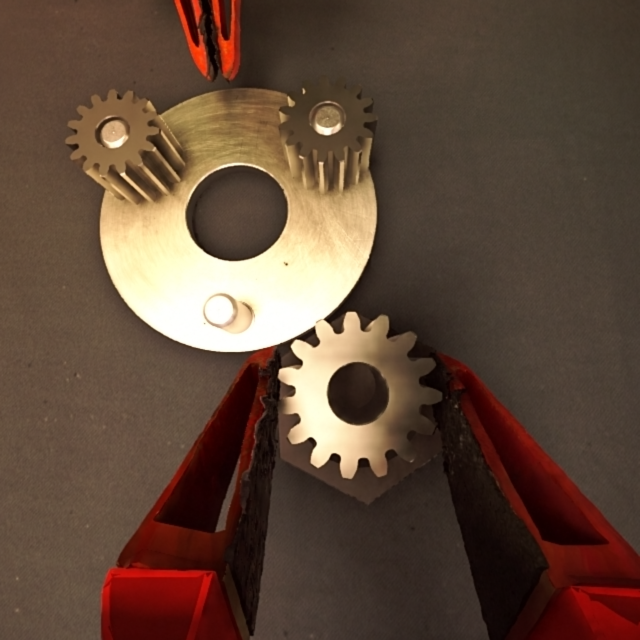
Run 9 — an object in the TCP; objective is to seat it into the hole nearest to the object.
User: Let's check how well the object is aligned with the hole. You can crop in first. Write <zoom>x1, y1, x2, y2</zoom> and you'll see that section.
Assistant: <zoom>140, 230, 460, 550</zoom>
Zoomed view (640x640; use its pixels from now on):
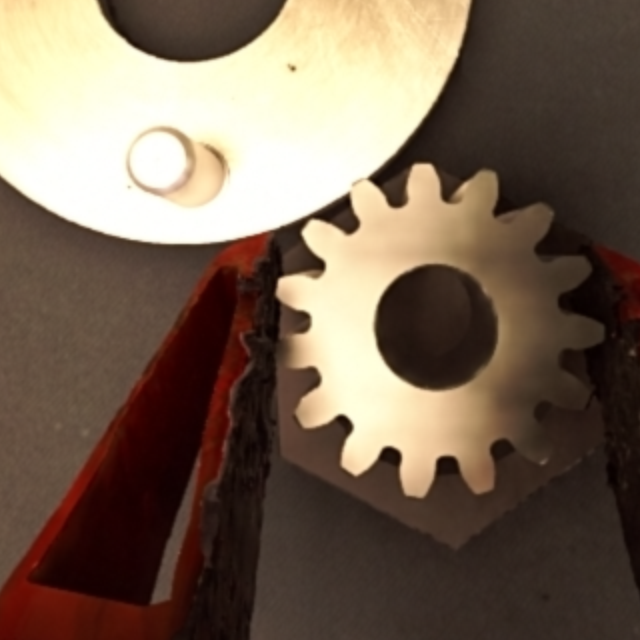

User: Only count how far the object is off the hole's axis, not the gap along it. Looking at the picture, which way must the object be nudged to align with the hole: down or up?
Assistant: Down

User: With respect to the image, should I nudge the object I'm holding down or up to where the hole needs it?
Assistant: down

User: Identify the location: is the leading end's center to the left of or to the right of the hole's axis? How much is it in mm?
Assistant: left, 3.1 mm

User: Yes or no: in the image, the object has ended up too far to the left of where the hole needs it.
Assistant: Yes

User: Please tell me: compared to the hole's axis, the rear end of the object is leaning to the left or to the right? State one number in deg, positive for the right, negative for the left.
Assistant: 0

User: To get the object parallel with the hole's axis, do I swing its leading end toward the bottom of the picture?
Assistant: yes
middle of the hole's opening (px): (437, 346)
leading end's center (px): (424, 309)
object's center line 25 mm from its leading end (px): (435, 326)
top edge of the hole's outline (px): (435, 222)
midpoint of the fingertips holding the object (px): (427, 277)
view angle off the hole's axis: 7°
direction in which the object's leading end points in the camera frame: [0.04, 0.10, 0.99]

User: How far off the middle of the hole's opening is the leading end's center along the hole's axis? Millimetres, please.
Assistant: Hard to tell from nearly end-on: about 1 to 15 mm. A side view would help.
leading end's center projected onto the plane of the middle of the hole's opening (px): (420, 307)
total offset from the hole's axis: 7.5 mm
